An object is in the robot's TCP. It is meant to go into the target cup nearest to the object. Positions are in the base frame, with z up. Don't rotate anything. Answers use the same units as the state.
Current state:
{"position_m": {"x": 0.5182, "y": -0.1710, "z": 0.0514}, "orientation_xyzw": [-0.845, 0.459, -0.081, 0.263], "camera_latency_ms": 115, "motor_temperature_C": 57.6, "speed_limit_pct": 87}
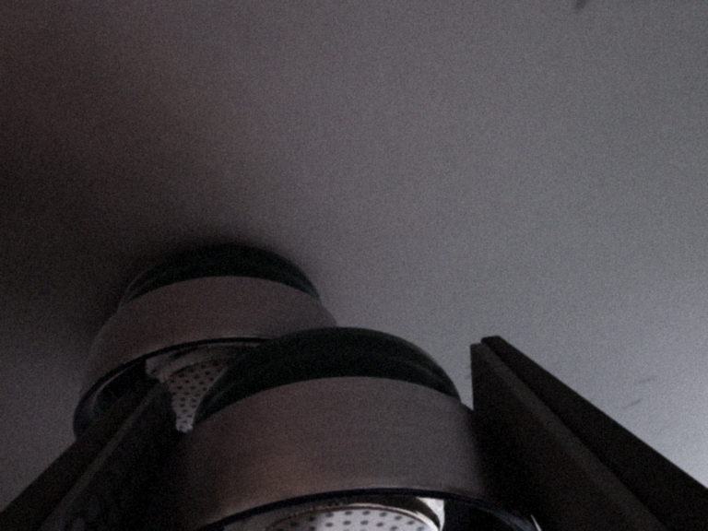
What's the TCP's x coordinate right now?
0.5182 m

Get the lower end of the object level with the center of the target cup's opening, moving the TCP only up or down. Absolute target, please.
{"x": 0.5182, "y": -0.1710, "z": 0.0416}

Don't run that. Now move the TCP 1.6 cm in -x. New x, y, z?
{"x": 0.5022, "y": -0.1710, "z": 0.0514}
